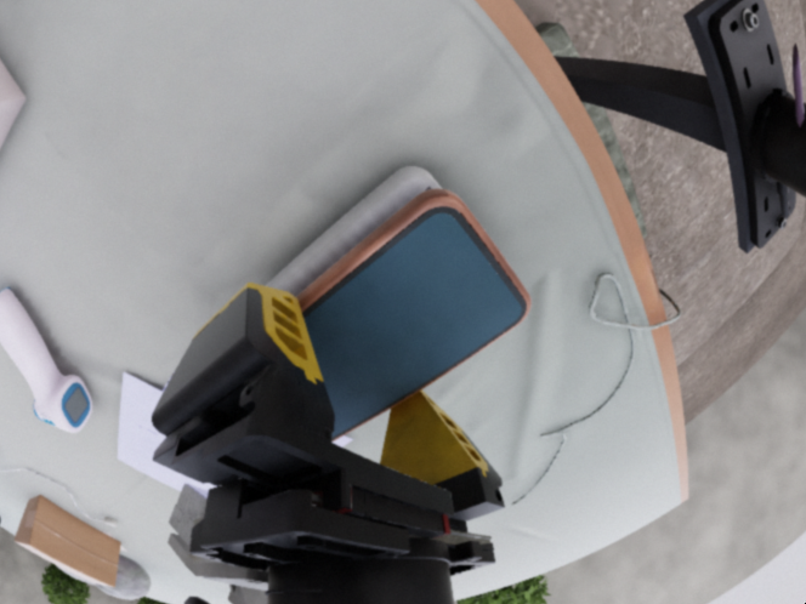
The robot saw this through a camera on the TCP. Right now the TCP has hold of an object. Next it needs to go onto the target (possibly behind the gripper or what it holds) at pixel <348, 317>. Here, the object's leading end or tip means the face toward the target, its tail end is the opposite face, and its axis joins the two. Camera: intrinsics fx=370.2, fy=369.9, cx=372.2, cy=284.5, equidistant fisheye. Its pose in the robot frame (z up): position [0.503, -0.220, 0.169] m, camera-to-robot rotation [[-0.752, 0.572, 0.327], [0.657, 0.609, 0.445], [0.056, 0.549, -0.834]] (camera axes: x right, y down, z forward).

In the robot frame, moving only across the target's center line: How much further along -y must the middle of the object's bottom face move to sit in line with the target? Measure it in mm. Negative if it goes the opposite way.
6.7
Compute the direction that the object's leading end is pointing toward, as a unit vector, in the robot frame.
[0.04, -0.05, -1.00]
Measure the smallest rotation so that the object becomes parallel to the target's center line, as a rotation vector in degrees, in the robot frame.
[3, 2, 0]
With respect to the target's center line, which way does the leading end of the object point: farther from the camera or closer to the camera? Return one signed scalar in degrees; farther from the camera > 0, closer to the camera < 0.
-1
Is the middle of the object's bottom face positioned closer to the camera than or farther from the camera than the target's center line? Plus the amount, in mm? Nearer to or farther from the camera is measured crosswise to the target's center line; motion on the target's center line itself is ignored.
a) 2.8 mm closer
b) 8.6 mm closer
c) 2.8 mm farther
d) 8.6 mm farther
d
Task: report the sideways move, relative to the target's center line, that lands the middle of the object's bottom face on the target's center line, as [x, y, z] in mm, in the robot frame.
[-5.4, -6.7, 0.0]
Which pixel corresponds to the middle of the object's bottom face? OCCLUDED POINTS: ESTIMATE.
(350, 351)
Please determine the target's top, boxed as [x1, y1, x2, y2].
[217, 176, 500, 407]
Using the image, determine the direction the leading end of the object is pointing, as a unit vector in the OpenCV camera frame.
[-0.12, -0.56, 0.82]
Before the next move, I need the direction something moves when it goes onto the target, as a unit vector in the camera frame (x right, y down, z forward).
[-0.06, -0.55, 0.83]
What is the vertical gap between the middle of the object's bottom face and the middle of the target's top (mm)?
14.8 mm
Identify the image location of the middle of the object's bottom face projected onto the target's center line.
(348, 337)
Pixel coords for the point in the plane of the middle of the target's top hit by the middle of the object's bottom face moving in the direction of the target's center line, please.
(349, 330)
